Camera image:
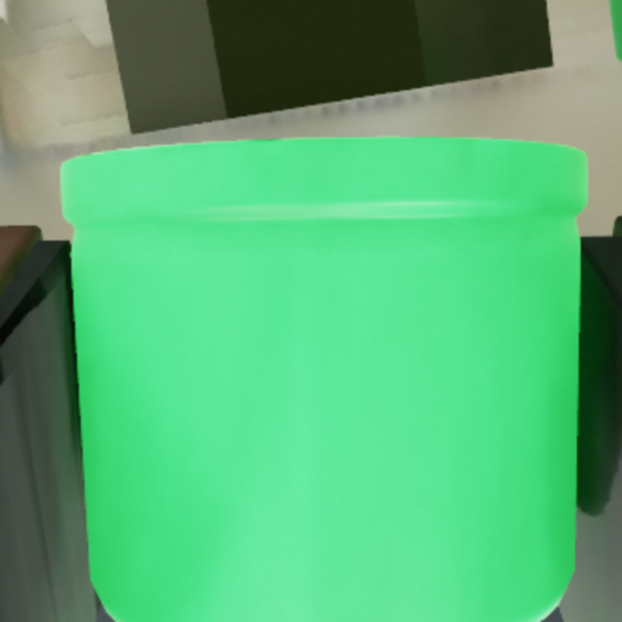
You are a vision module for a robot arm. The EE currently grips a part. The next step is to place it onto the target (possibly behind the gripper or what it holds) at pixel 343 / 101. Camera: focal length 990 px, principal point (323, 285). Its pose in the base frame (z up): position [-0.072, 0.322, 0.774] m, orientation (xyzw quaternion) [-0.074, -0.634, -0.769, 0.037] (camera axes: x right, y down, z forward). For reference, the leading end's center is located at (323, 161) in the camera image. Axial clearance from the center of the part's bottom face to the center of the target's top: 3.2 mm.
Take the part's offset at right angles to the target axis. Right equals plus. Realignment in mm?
2 mm
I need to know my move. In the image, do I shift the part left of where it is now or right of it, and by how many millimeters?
Right of it, 2 mm
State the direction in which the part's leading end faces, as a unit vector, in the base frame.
[-0.13, 0.14, -0.98]
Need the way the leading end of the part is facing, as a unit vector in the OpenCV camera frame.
[-0.02, -1.00, -0.05]
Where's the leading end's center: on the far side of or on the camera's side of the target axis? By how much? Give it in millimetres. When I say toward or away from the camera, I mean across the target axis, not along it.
Can't tell exactly from this view: probably between 12 mm to the camera's side and 17 mm to the far side. I'd look again from closer, or from another side.
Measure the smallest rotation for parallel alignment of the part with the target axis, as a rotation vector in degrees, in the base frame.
[-8, -8, 0]
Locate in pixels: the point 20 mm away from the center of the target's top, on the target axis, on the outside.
(393, 422)
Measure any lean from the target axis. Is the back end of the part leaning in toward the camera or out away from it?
toward
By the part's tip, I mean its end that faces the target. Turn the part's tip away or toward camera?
toward
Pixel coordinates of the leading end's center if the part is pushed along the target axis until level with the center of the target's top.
(314, 106)
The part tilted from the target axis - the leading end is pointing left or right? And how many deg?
right, 8°
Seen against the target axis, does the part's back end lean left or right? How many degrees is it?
left, 8°
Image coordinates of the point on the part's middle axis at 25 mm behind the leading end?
(332, 575)
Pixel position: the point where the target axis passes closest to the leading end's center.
(351, 156)
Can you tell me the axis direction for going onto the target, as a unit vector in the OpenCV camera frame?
[-0.16, -0.97, -0.18]
